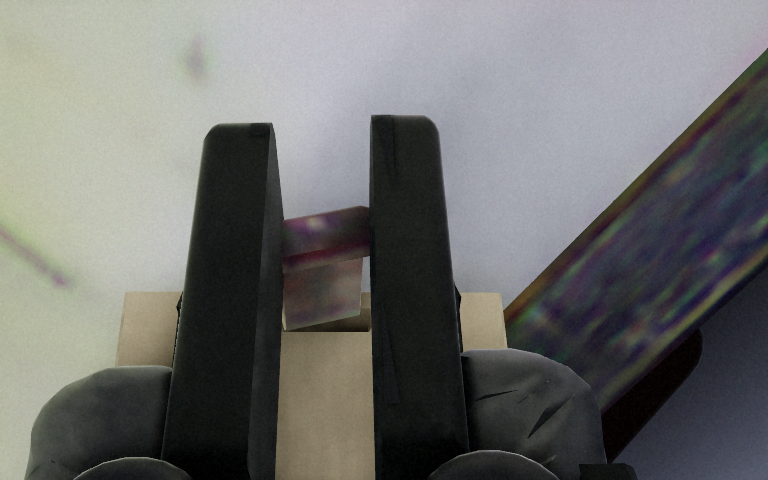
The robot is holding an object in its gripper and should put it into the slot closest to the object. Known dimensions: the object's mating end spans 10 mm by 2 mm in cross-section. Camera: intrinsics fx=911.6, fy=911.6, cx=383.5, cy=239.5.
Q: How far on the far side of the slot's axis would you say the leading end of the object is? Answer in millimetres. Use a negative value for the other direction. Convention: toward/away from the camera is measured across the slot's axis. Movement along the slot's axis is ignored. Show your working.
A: Leading end at (321, 317), slot at (326, 320)
Gap along the axis ≈ 1.0 mm
Pushed straight in, it lands at (321, 321)
Its miss has a component of 1.2 px towards the camera
Scale that way ≈ 6.81 px/mm
Offset = 1.2 / 6.81 = 0.2 mm
Final answer: -0.2
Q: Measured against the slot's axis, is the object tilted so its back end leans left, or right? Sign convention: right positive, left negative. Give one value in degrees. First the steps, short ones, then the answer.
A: Leading end at (321, 317)
20 mm back along its center line: (320, 225)
If it were straight, that would be at (322, 231)
The difference has a component of 2.4 px left
At about 9.03 px/mm, that's 2.4 / 9.03 = 0.3 mm
Its back end leans asin(0.3 / 20) = 1° that way, so its leading end points right
Final answer: -1
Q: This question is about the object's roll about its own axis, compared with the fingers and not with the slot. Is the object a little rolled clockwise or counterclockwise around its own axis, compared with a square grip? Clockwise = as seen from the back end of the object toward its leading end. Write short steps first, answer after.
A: Across its leading end, its midline runs from (283, 325) to (358, 309)
Square in the fingers, that would run from (282, 317) to (360, 317)
So it's rolled about 14° counterclockwise
Final answer: Counterclockwise
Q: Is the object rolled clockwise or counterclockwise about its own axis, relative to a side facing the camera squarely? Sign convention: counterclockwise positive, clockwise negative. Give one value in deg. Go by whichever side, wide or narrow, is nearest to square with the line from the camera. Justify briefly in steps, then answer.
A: Across its leading end, its midline runs from (283, 325) to (358, 309)
Square to the camera, that would run from (282, 318) to (360, 317)
So it's rolled about 13° counterclockwise
Final answer: +13
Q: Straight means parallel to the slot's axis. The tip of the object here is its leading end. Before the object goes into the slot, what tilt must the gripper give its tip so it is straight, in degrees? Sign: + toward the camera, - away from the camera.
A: -2°
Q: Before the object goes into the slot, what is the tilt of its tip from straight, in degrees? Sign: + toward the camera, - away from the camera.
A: +2°
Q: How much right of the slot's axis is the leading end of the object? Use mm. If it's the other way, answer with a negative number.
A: -0.7
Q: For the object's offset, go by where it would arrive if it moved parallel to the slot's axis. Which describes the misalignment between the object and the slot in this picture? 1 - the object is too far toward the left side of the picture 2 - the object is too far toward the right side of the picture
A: 1
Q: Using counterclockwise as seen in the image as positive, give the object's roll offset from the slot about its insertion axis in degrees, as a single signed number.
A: 14
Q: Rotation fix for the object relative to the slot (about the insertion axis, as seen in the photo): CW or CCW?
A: CW
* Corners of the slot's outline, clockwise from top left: (282, 308), (370, 308), (371, 332), (281, 332)
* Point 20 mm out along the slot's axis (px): (328, 235)
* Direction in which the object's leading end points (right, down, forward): [-0.05, 0.58, 0.81]
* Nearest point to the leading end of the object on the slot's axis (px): (326, 316)
